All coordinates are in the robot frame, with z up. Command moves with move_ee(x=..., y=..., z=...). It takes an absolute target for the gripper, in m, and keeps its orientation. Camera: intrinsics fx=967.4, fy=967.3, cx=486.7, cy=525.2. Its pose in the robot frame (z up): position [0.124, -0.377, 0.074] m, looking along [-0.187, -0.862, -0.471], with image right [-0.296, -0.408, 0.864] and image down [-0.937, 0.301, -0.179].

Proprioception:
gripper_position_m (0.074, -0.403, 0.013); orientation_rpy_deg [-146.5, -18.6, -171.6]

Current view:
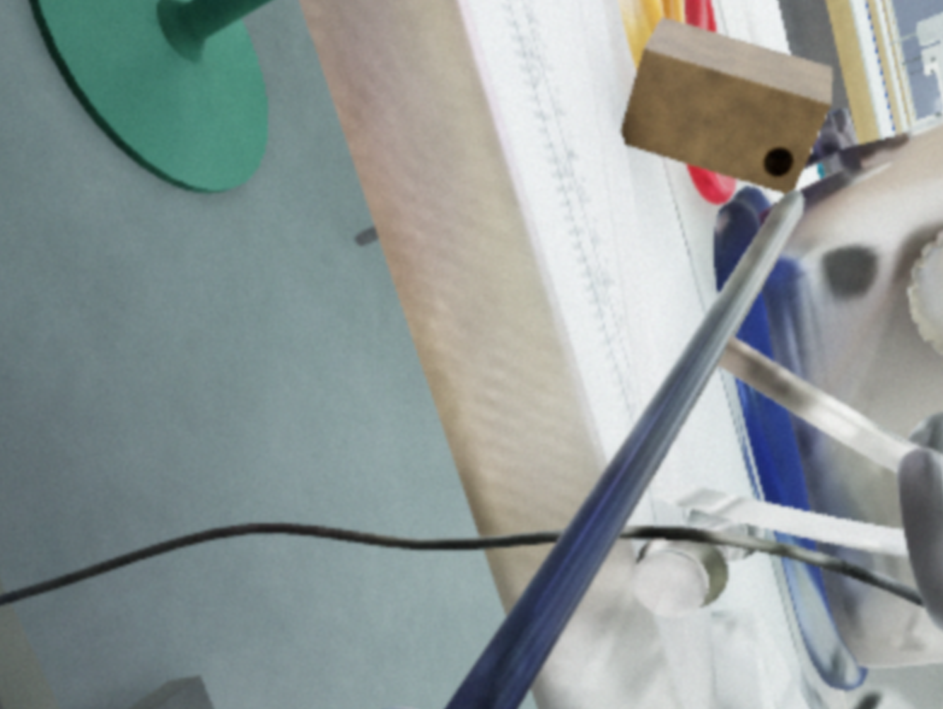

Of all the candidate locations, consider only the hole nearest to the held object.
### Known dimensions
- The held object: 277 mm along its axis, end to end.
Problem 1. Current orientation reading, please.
[-146.5, -18.6, -171.6]
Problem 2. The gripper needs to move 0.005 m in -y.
move_ee(x=0.074, y=-0.408, z=0.013)
